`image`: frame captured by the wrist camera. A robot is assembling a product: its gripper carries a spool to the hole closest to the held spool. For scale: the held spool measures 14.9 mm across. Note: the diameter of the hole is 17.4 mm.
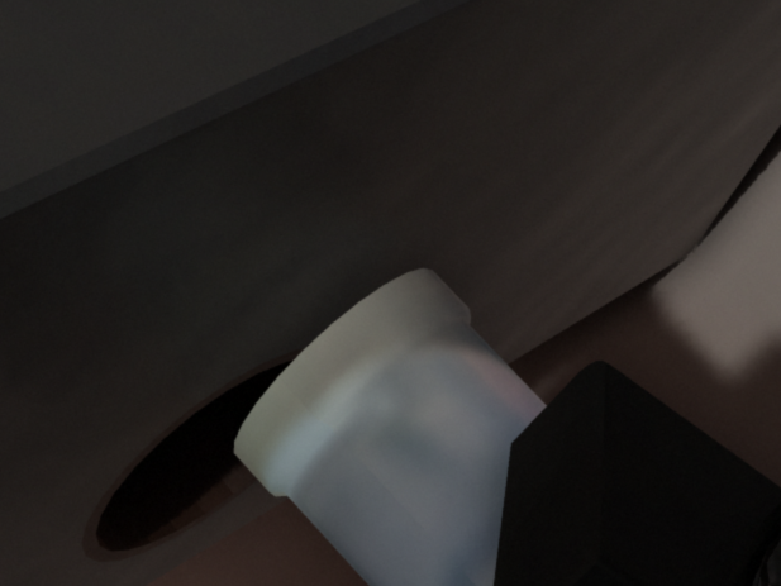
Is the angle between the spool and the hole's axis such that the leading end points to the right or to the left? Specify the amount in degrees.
3 degrees left

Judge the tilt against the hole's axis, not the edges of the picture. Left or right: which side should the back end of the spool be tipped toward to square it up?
Left

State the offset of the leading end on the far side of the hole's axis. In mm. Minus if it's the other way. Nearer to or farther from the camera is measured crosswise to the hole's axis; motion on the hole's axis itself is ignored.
-8.1

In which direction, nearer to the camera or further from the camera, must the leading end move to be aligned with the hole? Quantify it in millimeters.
8.1 mm further

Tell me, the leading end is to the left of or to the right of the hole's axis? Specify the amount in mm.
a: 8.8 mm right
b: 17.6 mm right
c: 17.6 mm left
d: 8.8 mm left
a

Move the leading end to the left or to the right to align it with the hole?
left

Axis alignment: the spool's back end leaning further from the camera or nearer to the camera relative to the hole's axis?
further

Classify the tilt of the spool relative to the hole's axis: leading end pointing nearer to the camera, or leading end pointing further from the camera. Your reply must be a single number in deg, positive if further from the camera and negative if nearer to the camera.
-4

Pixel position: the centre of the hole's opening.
(215, 457)

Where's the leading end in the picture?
(335, 365)

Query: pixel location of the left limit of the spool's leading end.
(235, 455)

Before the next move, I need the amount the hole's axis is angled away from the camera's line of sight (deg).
73

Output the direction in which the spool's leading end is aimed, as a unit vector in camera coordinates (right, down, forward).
[-0.67, -0.73, 0.16]

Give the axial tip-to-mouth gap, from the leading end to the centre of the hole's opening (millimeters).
2.8

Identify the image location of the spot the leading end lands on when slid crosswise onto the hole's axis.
(243, 492)

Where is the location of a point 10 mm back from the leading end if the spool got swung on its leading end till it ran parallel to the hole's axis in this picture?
(448, 500)

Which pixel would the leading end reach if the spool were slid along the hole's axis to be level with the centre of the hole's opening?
(304, 328)

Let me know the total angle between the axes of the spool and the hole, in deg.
5
